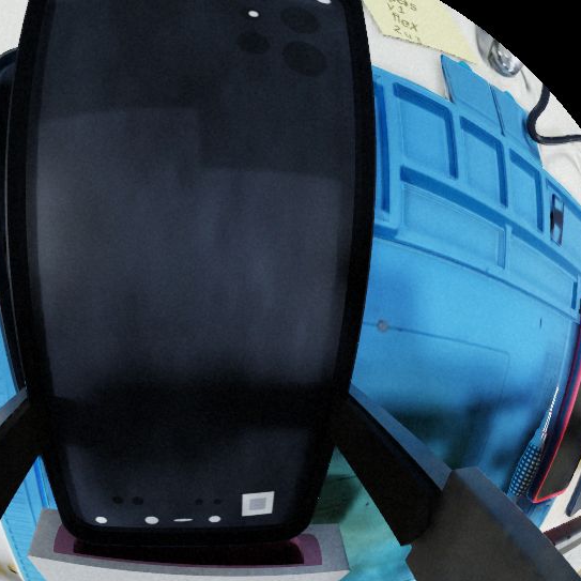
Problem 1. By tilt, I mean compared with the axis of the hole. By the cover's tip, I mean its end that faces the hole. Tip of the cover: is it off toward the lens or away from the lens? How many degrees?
Toward the lens, 12°
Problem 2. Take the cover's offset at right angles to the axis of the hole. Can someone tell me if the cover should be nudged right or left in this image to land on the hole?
It should be nudged right.
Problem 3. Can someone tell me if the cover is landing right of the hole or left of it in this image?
It's landing left of it.
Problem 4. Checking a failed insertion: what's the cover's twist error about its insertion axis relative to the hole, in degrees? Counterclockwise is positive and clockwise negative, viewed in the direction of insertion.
2°
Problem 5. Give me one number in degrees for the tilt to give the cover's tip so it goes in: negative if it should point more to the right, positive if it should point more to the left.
+5°
